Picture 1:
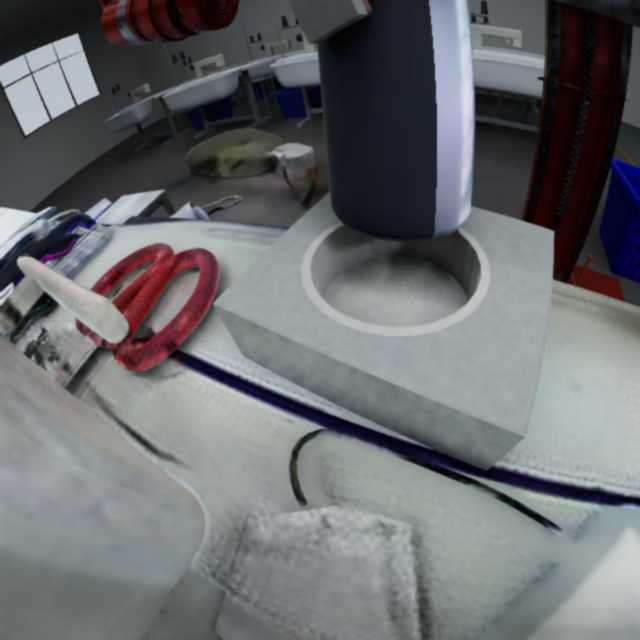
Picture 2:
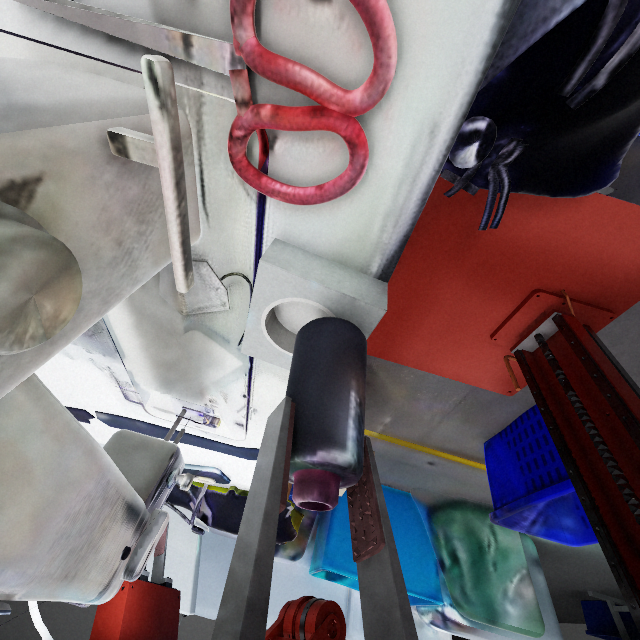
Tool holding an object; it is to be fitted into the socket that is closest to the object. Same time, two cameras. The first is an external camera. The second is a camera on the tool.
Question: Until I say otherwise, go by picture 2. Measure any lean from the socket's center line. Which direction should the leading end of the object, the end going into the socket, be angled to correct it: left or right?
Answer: right
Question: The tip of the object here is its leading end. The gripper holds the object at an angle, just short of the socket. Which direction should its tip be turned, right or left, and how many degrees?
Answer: Right, 5.1 degrees
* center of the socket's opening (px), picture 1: (395, 258)
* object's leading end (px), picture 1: (400, 208)
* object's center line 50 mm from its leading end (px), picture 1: (397, 79)
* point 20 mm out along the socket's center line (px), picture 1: (394, 208)
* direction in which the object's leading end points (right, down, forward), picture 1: [0.13, 0.70, 0.70]
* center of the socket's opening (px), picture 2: (301, 331)
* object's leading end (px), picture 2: (331, 341)
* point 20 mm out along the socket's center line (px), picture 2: (294, 350)
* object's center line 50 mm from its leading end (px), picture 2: (325, 399)
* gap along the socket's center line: 5.3 mm
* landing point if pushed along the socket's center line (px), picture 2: (332, 336)
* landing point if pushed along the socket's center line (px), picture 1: (401, 220)
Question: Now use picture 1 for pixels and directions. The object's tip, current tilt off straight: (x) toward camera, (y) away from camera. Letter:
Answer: x
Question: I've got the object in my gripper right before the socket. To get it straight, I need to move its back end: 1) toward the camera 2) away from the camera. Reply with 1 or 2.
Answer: 1
